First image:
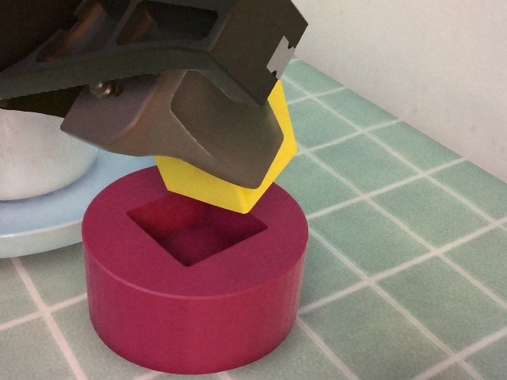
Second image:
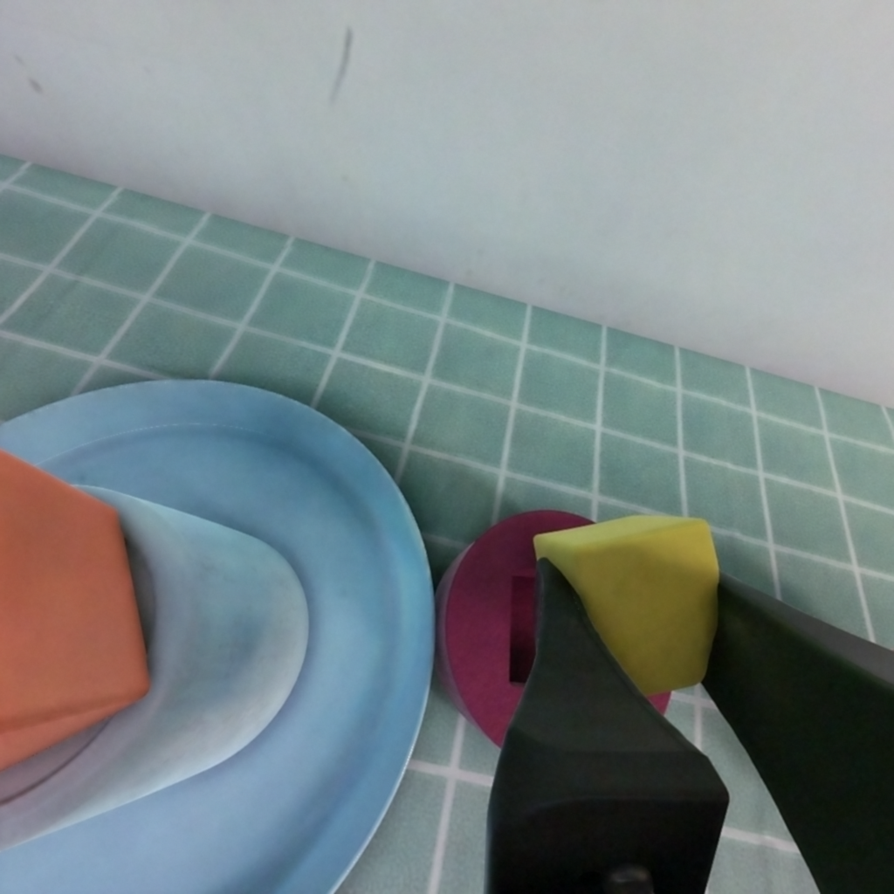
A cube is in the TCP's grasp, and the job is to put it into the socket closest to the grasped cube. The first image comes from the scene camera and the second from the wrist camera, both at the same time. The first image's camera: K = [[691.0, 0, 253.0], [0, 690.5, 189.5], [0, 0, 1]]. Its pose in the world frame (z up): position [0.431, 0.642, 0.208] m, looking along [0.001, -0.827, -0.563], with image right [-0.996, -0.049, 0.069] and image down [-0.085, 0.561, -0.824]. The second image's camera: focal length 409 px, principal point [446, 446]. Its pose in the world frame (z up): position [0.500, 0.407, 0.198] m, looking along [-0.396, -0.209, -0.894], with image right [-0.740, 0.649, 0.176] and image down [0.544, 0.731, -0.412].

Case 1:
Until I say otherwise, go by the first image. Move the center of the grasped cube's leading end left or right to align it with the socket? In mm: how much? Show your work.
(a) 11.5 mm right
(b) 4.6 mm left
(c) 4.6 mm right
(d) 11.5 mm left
Leading end at [232, 169], socket at [196, 220]
Gap along the axis ≈ 18.0 mm
Pushed straight in, it lands at [229, 211]
Its miss has a component of 32.2 px right
Scale that way ≈ 2.81 px/mm
Offset = 32.2 / 2.81 = 11.5 mm
=> d

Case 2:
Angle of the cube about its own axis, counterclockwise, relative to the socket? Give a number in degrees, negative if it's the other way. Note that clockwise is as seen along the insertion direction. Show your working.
Across its leading end, its midline runs from [193, 159] to [273, 180]
Matched to the socket, that would run from [202, 151] to [264, 189]
So it's rolled about 16° counterclockwise
=> +16

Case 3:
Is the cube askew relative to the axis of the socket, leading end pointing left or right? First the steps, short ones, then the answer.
Leading end at [232, 169]
10 mm back along its center line: [225, 147]
If it were straight, that would be at [233, 144]
The difference has a component of 8.0 px left
At about 2.97 px/mm, that's 8.0 / 2.97 = 2.7 mm
Its back end leans asin(2.7 / 10) = 16° that way, so its leading end points right
=> Right

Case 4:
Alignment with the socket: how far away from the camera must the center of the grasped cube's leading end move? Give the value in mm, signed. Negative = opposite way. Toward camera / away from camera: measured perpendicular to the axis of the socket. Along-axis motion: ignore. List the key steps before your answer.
The first image: leading end at [232, 169], socket at [196, 220]
The second image: leading end at [596, 581], socket at [564, 627]
Let g be the gap along the axis, d the offset away from the first image's camera, and s the offset to the right in the first image
s ≈ 11.5 mm
In the first image it looks 17.9 mm out along the axis: 0.8 g + 0.6 d - 0.02 s = 17.9
In the second image it looks 11.4 mm out along the axis: 0.42 g - 0.62 d + 0.66 s = 11.4
Solving: g = 18.1 mm, d = 6.1 mm
=> -6.1

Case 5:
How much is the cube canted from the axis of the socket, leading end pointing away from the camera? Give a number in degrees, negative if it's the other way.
+7
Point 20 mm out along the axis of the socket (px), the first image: [198, 172]
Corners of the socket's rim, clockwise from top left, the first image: [123, 212], [205, 180], [269, 227], [185, 268]
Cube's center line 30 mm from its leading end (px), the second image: [652, 603]
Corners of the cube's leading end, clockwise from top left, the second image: [531, 533], [638, 514], [663, 630], [553, 651]
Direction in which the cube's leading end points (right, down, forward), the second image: [-0.07, 0.15, 0.99]
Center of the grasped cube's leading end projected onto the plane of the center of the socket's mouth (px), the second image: [570, 587]

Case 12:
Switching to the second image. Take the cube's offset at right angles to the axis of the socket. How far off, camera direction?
5.3 mm too far from the camera.

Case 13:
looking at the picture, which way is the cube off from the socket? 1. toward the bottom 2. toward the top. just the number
2
